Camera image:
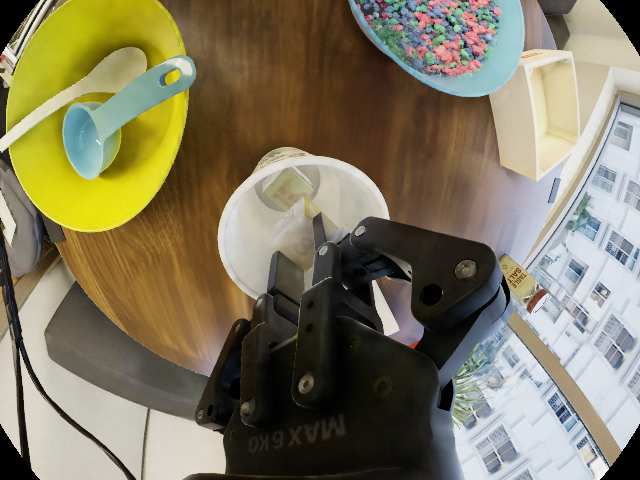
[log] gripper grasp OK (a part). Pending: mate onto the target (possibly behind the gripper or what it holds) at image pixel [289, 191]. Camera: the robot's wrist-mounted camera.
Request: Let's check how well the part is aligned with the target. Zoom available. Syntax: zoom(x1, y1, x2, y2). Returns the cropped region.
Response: zoom(230, 130, 350, 250)
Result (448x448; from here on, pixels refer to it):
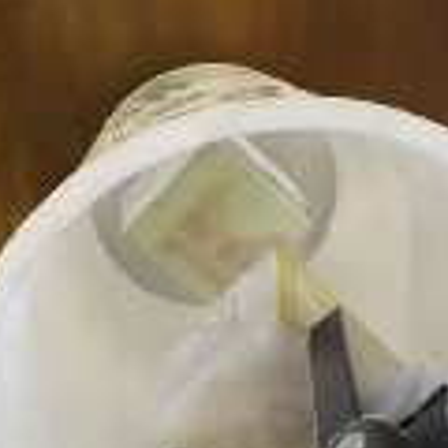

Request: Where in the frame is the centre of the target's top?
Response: (221, 229)

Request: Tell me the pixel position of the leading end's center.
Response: (277, 346)

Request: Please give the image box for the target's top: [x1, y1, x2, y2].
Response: [118, 129, 322, 322]

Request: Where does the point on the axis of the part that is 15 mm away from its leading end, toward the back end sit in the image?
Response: (278, 388)

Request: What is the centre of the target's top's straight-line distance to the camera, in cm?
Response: 19.7 cm

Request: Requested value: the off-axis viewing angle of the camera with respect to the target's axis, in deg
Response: 20°

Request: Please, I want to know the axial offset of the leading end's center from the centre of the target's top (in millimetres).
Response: 32.9 mm

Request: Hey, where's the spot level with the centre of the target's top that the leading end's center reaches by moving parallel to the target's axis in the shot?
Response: (252, 278)

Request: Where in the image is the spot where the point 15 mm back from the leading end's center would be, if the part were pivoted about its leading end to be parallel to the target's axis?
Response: (291, 386)

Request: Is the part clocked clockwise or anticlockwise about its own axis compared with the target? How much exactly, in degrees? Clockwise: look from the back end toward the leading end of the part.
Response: 0°

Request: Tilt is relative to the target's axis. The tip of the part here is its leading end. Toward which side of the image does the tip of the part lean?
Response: Right

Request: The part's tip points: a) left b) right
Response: b

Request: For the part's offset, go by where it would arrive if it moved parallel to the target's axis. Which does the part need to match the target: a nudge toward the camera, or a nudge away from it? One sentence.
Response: It needs a nudge toward the camera.

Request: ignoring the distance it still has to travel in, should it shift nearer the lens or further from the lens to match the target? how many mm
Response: nearer the lens, 12.7 mm
